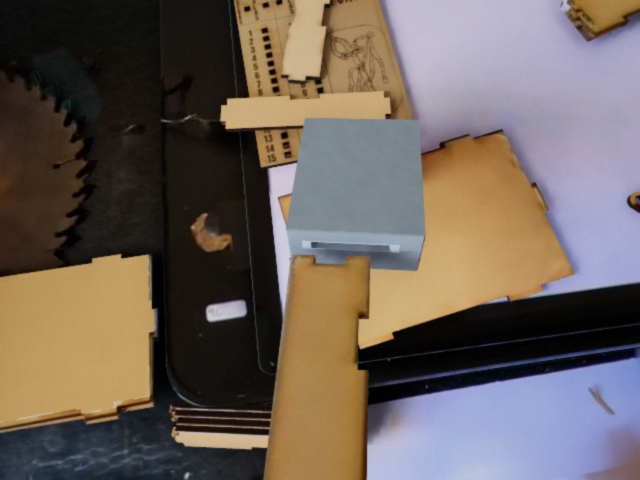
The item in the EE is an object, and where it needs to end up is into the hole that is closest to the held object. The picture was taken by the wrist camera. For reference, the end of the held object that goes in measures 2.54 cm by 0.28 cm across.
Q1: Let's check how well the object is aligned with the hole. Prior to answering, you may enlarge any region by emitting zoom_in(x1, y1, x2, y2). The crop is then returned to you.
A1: zoom_in(140, 130, 490, 480)
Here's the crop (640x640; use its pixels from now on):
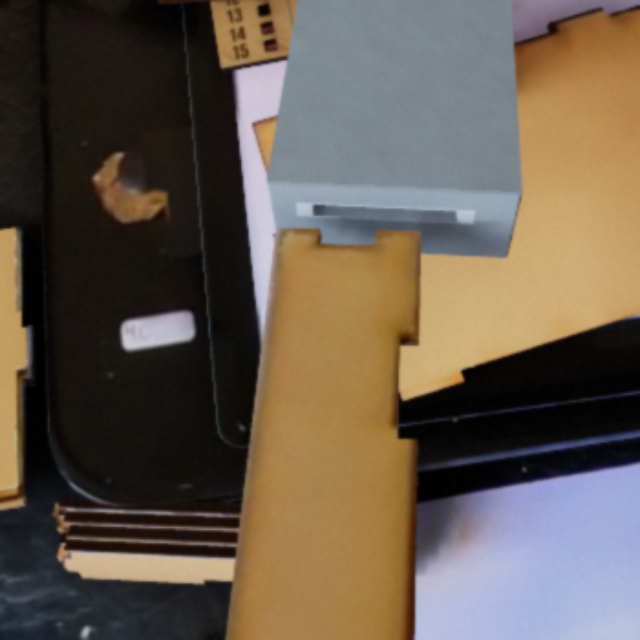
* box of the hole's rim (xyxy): [312, 204, 458, 222]
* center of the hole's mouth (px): (384, 213)
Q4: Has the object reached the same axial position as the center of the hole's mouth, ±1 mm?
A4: no
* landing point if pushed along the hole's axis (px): (350, 208)
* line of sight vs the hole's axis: 54°
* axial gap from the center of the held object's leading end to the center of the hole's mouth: 5 mm
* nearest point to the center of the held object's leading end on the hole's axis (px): (382, 238)
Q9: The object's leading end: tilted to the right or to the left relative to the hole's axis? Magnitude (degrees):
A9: left, 1°
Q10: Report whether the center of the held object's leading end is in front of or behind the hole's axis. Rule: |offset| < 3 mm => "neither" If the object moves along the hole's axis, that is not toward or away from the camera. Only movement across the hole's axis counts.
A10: neither
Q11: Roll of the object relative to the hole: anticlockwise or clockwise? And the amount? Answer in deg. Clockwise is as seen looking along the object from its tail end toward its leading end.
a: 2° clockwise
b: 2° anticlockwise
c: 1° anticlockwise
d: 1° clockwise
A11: b
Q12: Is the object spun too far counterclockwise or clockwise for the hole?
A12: Counterclockwise
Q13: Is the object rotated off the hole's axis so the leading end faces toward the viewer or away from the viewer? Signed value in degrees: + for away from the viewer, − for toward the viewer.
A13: -5
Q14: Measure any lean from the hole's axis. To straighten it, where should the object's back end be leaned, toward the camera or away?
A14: It should be leaned toward the camera.
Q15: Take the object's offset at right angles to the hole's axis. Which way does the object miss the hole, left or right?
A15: left
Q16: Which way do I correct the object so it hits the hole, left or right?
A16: right
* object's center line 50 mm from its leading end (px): (327, 534)
